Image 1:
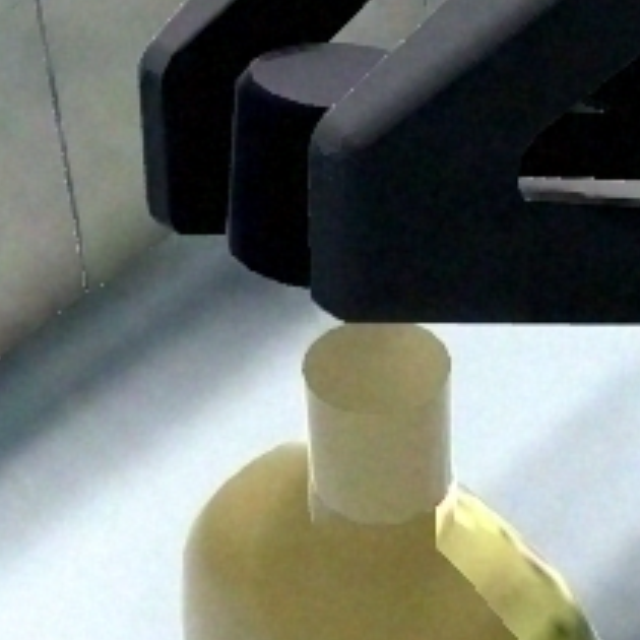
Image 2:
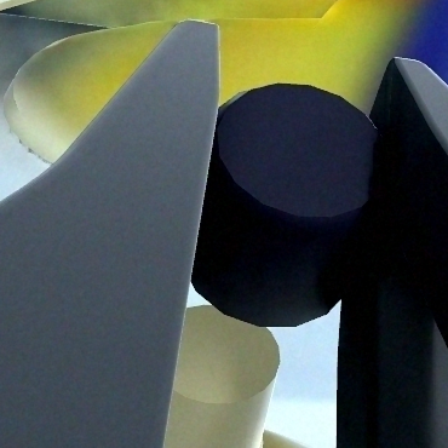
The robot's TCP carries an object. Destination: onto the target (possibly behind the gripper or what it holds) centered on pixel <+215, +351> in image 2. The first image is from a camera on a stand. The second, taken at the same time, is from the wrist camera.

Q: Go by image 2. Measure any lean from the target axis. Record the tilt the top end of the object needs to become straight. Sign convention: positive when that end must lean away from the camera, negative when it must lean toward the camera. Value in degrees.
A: 13°
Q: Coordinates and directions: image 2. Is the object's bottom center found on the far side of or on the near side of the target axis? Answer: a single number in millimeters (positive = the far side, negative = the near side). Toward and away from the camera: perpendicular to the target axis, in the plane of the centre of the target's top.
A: +2.0
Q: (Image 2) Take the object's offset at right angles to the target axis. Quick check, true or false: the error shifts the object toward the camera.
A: False
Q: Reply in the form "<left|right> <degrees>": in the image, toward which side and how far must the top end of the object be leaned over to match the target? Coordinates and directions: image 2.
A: left 4
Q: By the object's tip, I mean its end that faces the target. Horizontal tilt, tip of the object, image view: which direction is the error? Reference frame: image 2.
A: Left
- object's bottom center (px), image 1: (327, 250)
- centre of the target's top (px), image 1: (375, 365)
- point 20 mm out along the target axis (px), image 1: (364, 150)
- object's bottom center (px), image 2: (267, 252)
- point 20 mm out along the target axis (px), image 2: (250, 173)
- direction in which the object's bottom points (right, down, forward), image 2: [-0.27, 0.67, 0.69]
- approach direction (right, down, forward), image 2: [-0.22, 0.82, 0.53]
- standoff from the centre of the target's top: 10.7 mm
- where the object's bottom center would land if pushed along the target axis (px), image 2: (248, 340)
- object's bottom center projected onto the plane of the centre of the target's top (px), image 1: (335, 359)
